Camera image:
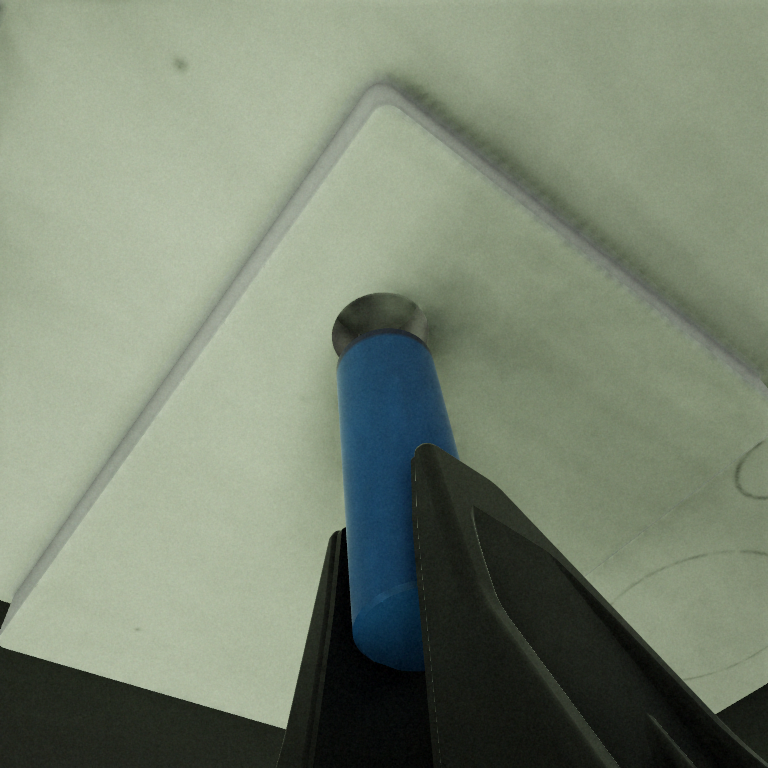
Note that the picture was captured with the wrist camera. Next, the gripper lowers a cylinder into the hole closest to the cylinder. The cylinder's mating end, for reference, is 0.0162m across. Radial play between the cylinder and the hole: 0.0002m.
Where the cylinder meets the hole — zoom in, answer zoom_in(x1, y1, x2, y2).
zoom_in(130, 230, 470, 570)
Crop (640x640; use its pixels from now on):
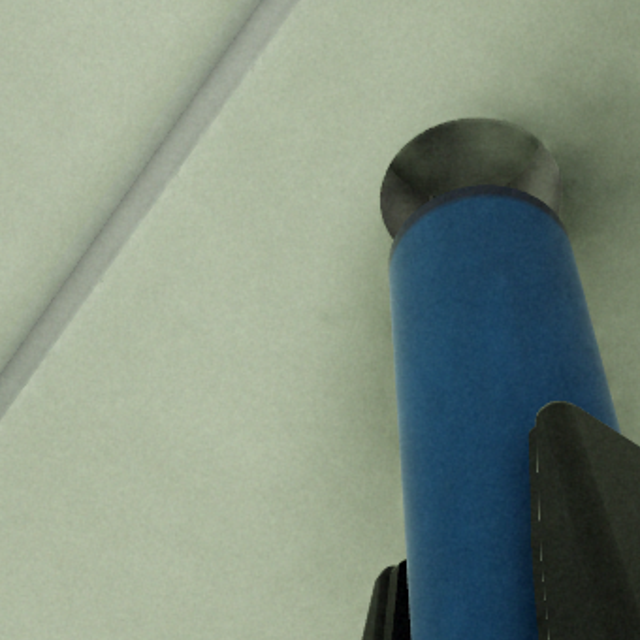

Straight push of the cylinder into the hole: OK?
Yes. It's lined up and straight, so slide it straight in.
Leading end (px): [480, 260]
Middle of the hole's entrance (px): [471, 199]
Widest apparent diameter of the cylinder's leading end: 184 px
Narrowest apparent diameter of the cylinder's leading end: 150 px
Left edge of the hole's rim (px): [381, 214]
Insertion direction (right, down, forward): [-0.09, -0.59, 0.81]
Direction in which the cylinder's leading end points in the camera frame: [-0.10, -0.58, 0.81]
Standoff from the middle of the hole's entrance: 0.93 cm
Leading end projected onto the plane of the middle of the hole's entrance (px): [470, 204]
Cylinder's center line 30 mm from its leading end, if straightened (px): [519, 507]
